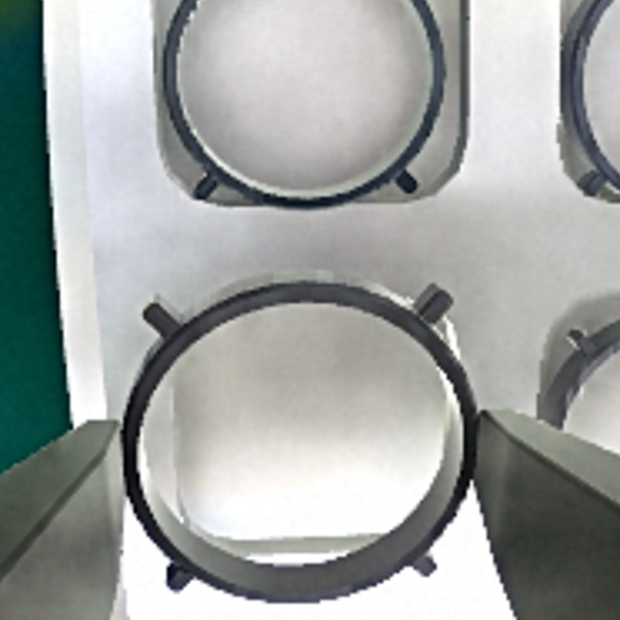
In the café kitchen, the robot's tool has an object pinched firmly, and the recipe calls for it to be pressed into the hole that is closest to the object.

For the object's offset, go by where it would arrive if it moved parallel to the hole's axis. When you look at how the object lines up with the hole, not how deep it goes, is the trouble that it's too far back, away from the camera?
No

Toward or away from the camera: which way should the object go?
Away from the camera

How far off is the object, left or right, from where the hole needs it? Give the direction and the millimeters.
2.6 mm left

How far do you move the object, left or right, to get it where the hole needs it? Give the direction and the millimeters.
2.6 mm right

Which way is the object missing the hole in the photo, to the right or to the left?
It's missing it to the left.
